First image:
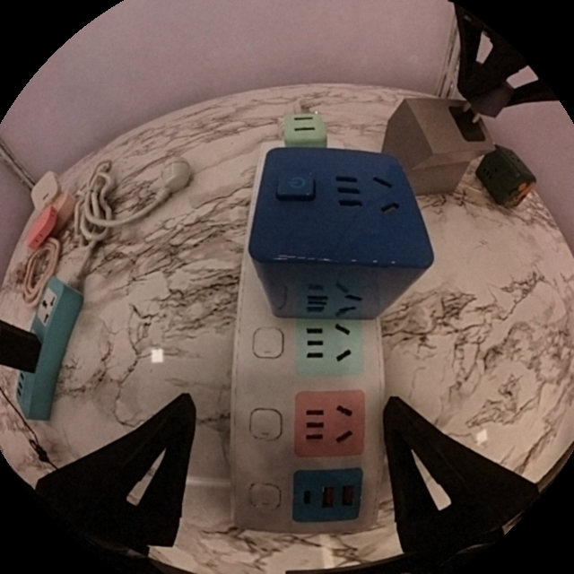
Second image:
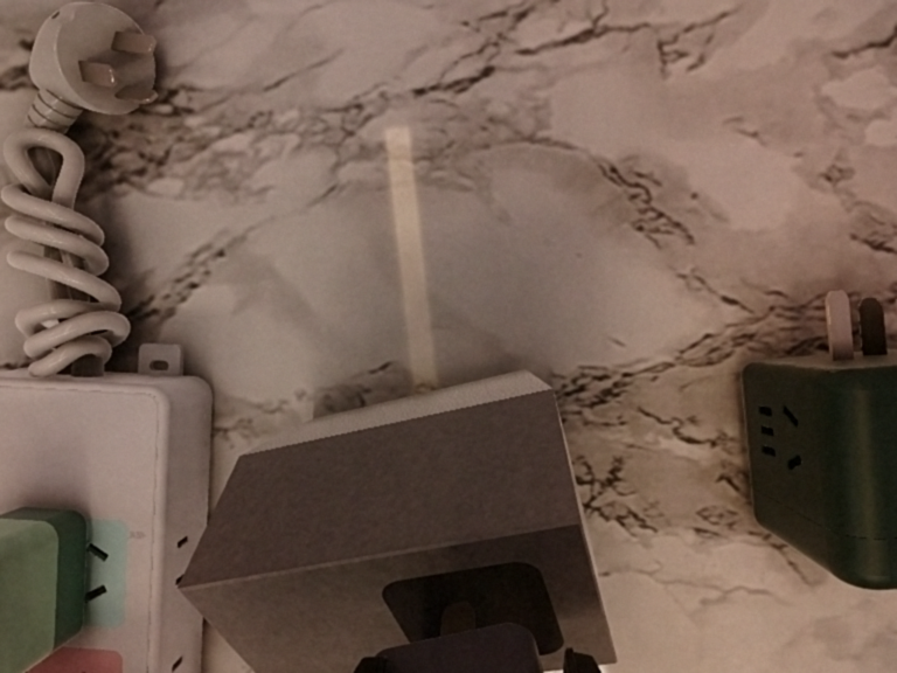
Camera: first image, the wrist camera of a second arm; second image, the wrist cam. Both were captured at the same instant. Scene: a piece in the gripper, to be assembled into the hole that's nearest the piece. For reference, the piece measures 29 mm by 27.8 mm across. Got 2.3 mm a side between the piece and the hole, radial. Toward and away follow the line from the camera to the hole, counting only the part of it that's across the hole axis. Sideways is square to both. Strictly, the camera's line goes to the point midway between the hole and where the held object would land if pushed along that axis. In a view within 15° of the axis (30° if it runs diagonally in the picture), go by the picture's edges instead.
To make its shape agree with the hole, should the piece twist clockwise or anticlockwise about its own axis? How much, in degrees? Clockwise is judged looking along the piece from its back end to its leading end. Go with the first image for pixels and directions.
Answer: anticlockwise, 1°

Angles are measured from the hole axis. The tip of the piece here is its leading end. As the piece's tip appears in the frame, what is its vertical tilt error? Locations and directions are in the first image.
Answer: Tip tilted down

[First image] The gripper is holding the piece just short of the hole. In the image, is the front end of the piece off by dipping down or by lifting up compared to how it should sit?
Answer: down
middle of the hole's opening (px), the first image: x=468, y=123
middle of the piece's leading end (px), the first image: x=468, y=116
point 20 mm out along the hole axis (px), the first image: x=482, y=113
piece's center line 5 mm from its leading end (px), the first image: x=471, y=112
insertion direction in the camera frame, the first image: [0.03, -0.15, 0.99]
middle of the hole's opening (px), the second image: x=476, y=619
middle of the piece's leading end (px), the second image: x=466, y=631
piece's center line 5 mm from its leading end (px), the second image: x=466, y=652
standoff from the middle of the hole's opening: 4.9 mm
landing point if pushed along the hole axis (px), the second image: x=466, y=608
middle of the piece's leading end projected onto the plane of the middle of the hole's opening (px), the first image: x=465, y=118

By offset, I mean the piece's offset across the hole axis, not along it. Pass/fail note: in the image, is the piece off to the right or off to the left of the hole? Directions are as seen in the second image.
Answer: Off to the left
